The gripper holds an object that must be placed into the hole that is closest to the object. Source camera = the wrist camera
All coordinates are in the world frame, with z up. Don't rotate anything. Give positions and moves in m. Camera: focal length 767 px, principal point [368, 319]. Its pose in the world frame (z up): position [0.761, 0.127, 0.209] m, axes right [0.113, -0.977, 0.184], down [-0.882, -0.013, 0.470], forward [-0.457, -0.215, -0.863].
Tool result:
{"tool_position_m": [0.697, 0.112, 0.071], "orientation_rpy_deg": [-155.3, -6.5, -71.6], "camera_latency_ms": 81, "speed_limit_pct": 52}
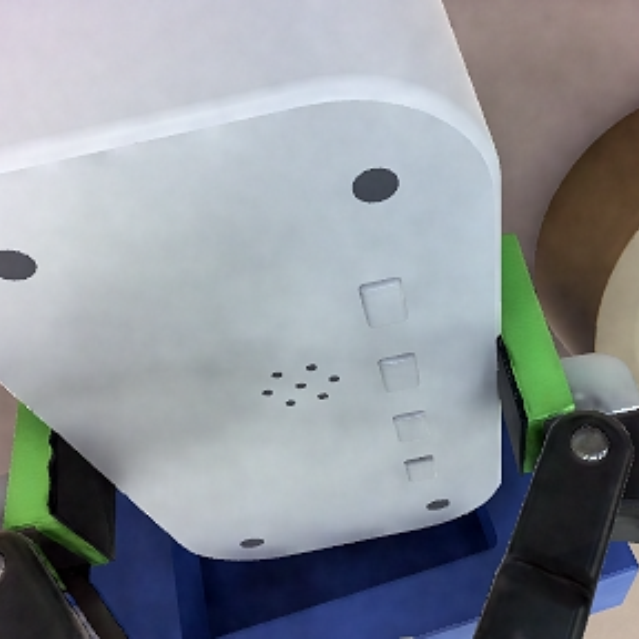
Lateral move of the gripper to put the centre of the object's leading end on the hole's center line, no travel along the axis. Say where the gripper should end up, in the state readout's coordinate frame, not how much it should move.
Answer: [0.691, 0.119, 0.078]
